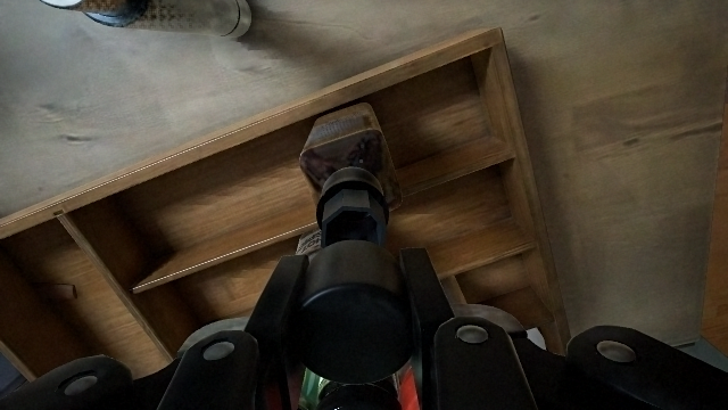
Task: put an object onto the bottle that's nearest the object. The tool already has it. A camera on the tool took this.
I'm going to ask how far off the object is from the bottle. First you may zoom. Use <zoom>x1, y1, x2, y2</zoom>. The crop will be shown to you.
<zoom>240, 160, 430, 350</zoom>
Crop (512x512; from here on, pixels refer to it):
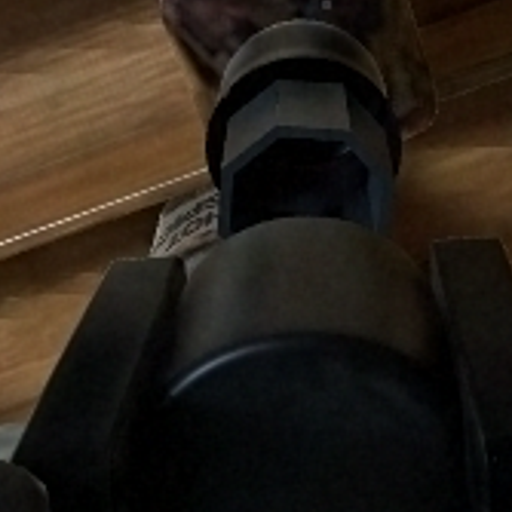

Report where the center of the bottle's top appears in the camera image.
[305, 207]

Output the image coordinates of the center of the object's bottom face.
[308, 336]

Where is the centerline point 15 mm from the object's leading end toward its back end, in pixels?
[307, 437]

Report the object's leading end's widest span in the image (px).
270

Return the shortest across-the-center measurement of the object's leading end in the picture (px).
228

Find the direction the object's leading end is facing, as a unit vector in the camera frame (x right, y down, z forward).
[-0.02, -0.37, 0.93]

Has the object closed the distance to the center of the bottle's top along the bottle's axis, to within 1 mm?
No

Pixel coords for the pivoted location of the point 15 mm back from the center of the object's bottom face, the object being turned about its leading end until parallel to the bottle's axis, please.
[311, 437]

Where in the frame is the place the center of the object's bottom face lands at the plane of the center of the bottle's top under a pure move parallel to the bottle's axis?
[305, 219]

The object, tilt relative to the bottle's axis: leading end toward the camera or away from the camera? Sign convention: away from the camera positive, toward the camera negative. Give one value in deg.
0

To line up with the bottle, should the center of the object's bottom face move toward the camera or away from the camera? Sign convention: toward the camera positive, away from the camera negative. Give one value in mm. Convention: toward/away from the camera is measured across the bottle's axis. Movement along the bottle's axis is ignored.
2

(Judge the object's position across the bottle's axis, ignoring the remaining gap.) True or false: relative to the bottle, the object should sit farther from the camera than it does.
False

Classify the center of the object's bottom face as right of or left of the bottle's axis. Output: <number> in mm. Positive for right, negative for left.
0

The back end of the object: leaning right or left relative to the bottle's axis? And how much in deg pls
1° left
